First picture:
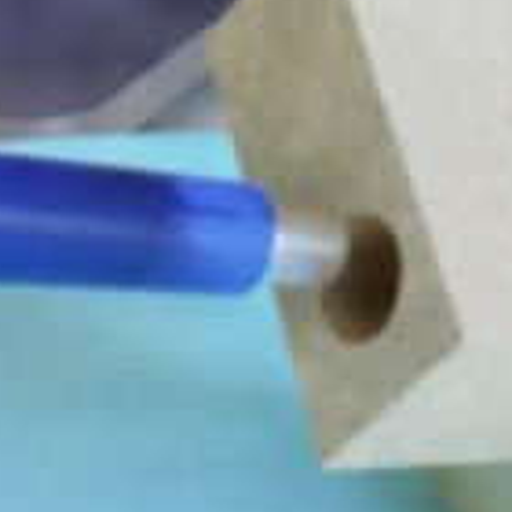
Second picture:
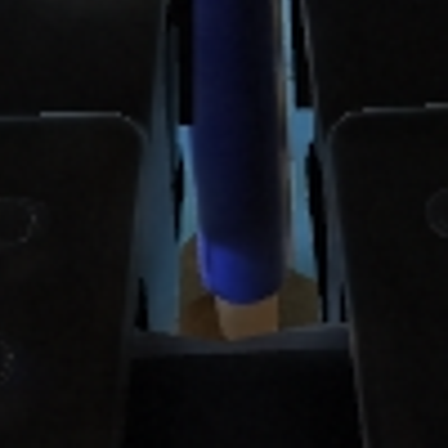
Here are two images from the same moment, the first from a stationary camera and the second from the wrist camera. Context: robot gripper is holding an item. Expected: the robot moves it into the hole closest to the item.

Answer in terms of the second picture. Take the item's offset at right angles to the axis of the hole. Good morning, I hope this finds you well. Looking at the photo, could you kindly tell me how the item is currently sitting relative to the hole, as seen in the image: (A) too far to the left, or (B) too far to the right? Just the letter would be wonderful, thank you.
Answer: B
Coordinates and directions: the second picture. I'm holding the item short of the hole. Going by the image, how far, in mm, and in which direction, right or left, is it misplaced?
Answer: 2.5 mm, right
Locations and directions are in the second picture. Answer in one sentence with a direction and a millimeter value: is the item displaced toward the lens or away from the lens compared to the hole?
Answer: It is displaced 1.9 mm toward the lens.
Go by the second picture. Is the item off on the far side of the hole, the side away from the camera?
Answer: No
